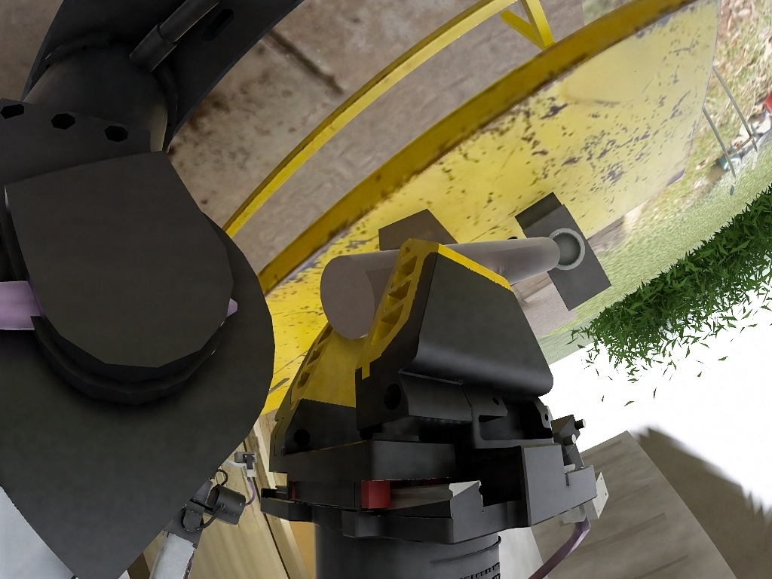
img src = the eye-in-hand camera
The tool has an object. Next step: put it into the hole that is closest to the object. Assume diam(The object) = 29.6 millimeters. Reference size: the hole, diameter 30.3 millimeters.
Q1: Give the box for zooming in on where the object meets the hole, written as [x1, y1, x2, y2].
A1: [480, 190, 610, 320]
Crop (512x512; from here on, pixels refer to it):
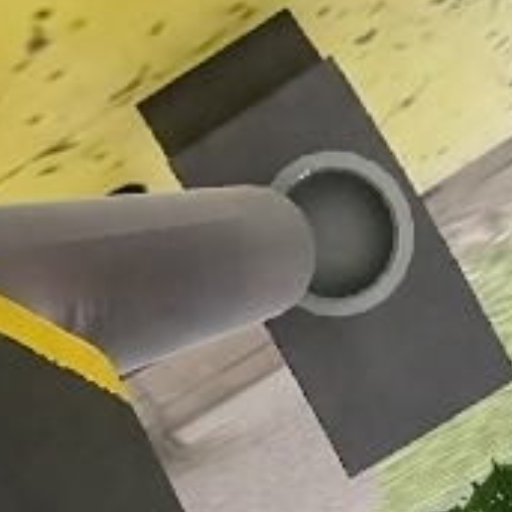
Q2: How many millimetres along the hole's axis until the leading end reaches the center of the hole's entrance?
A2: Can't tell exactly when looking along the axis: about 0 to 33 mm. A side view would help.
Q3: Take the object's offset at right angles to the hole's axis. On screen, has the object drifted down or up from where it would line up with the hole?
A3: Down
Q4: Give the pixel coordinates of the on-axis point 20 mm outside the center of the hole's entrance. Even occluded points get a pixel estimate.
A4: (339, 233)
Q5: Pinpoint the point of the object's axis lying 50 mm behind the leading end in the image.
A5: (177, 269)
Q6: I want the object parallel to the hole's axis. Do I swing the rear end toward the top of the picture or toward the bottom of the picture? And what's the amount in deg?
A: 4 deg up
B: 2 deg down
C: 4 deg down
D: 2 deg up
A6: A
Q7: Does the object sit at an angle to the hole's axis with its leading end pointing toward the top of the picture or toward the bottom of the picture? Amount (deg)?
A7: up, 4 deg
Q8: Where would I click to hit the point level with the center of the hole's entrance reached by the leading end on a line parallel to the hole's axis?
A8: (253, 252)
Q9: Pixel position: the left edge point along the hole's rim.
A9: (270, 231)
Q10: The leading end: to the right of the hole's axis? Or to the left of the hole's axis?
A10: left
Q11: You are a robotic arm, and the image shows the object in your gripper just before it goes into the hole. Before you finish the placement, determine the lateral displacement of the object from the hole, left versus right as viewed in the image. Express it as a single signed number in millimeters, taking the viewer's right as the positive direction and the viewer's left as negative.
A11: -19.2 mm
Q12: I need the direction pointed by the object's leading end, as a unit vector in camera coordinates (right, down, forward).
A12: [0.69, -0.15, 0.71]
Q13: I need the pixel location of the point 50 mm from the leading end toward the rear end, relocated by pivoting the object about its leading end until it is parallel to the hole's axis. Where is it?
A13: (251, 254)
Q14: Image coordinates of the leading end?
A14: (253, 252)
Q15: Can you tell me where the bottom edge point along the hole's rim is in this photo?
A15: (333, 301)
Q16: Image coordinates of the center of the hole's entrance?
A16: (335, 233)
